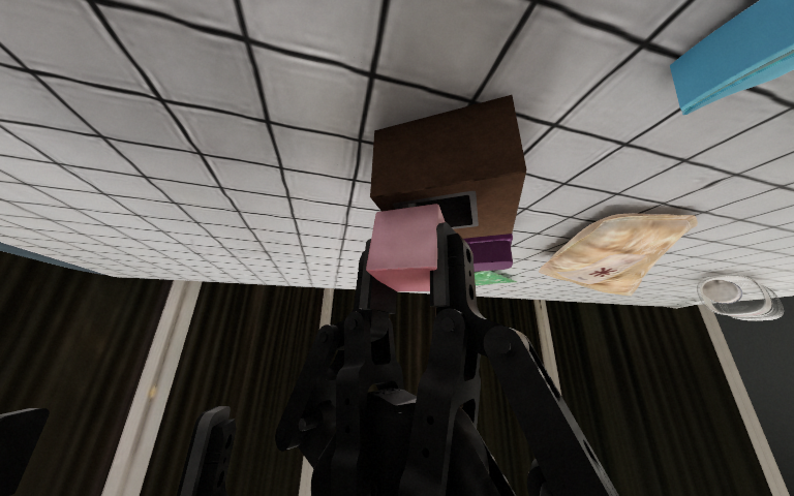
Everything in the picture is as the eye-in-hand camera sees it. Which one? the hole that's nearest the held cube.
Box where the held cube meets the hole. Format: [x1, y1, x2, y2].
[280, 130, 520, 370]
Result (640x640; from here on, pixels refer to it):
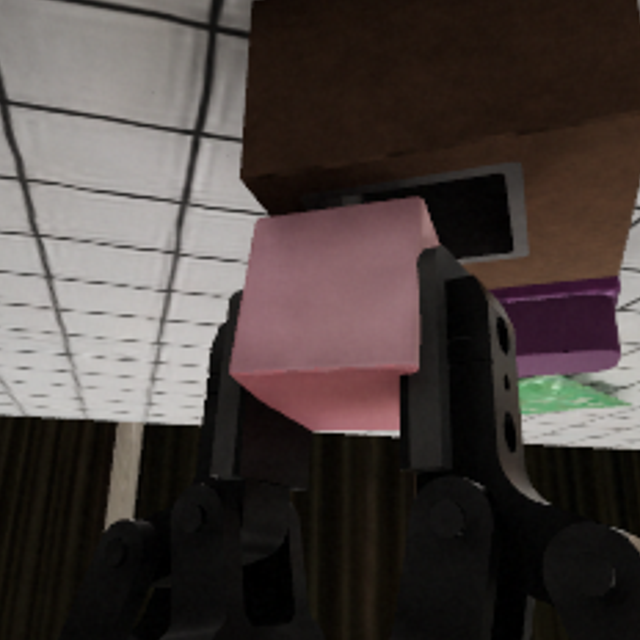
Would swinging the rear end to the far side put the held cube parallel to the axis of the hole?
Yes
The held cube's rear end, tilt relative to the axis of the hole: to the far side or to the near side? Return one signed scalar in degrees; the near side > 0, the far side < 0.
7
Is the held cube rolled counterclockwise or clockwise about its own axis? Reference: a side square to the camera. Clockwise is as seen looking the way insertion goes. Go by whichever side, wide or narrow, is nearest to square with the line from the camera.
Counterclockwise
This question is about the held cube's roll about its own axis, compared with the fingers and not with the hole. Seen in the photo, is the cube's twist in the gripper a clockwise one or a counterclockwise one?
It's a clockwise twist.
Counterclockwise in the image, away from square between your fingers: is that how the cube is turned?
No
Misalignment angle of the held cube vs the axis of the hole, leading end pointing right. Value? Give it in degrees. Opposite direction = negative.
4
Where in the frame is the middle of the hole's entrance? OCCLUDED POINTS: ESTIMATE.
(422, 228)
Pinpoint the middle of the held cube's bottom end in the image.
(359, 251)
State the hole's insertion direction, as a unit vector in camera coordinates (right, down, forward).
[0.02, -0.94, 0.35]
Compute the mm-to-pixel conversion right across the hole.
5.0
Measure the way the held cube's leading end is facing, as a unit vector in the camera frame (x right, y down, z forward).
[0.11, -0.89, 0.45]
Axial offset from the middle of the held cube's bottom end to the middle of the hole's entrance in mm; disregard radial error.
4.3 mm
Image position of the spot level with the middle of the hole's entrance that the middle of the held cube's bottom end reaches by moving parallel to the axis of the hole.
(359, 232)
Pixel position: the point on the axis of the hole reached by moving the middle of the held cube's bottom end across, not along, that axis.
(423, 247)
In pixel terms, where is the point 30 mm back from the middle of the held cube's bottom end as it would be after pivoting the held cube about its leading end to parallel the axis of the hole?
(360, 396)
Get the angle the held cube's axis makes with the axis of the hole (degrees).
8°
